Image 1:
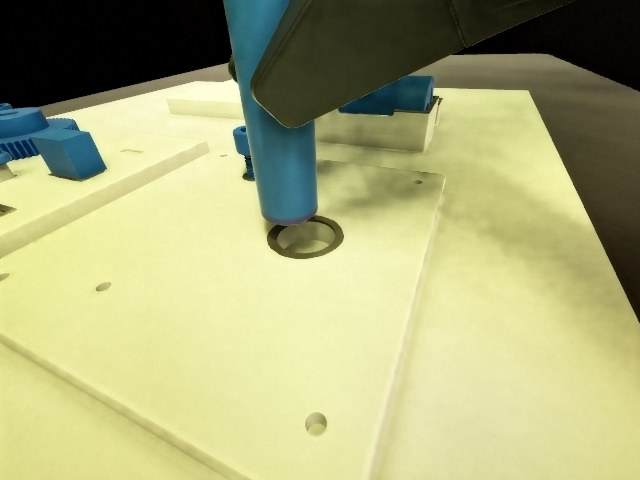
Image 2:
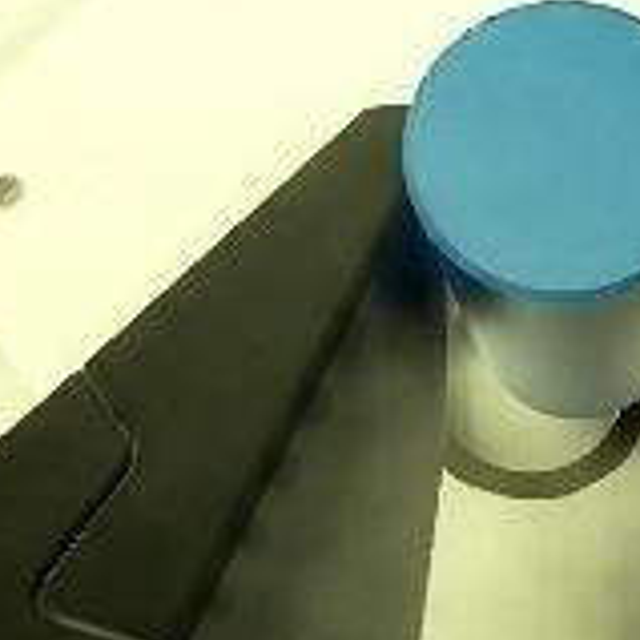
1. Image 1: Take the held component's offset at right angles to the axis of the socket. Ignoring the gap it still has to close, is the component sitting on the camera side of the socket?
No
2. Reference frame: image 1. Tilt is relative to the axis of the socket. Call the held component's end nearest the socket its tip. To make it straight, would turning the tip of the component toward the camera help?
Yes
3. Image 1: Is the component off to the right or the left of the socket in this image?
The left
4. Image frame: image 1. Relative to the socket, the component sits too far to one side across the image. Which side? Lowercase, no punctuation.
left
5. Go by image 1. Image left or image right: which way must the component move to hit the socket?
Image right
